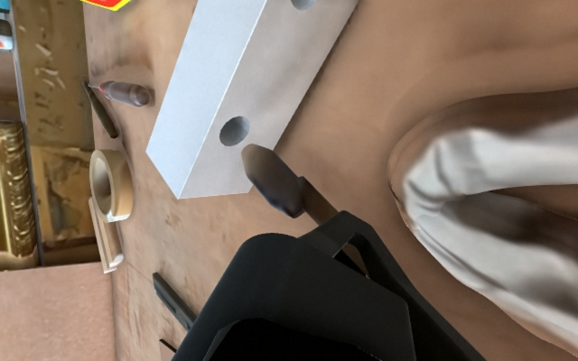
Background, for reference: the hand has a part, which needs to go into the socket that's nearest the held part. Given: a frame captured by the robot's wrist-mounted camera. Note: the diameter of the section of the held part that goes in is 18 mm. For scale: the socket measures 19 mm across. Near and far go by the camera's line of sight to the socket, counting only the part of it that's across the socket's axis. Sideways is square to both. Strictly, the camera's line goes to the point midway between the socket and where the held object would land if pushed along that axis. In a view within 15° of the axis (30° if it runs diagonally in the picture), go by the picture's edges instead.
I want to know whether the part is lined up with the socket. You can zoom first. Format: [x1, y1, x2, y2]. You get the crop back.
[160, 100, 320, 260]
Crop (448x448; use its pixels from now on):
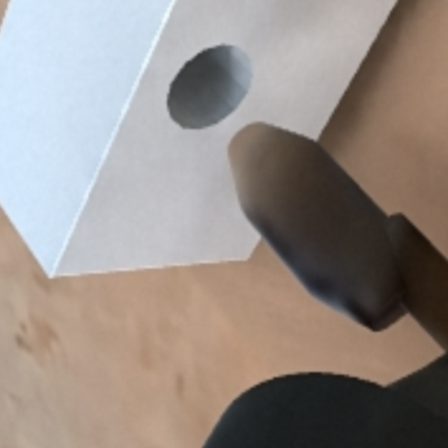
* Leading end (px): [248, 142]
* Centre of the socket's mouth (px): [211, 88]
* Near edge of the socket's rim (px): [186, 61]
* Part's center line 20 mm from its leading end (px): [316, 216]
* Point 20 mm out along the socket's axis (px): [271, 150]
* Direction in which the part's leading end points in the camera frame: [-0.63, -0.66, 0.42]
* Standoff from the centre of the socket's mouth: 17.4 mm
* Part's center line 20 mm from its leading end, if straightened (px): [316, 213]
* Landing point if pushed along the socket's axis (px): [195, 87]
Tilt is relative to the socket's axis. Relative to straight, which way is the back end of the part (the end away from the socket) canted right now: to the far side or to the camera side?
Far side
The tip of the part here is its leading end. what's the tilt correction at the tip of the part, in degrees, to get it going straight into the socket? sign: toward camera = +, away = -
-2°
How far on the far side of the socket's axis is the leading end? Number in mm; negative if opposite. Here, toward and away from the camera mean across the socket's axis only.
-3.1
